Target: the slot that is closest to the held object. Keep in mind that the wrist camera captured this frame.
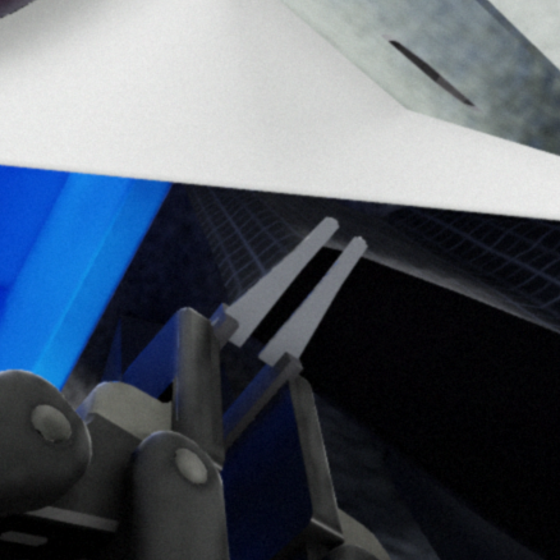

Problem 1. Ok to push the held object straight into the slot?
No. Tilt the held object's rear end 4° nearer to the camera, pivoting on its leading end. Shift the held object 0.5 cm to the left and 0.2 cm nearer to the camera. Then push it straight in.

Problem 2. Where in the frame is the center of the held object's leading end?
(349, 229)

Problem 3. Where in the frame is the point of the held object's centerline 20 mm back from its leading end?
(276, 318)

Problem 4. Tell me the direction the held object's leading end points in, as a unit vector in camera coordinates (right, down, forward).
[0.58, -0.79, -0.21]

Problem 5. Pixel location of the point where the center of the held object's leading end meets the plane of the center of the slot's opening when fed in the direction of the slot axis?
(457, 95)

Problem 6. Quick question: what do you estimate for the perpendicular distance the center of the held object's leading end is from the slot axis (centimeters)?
0.6
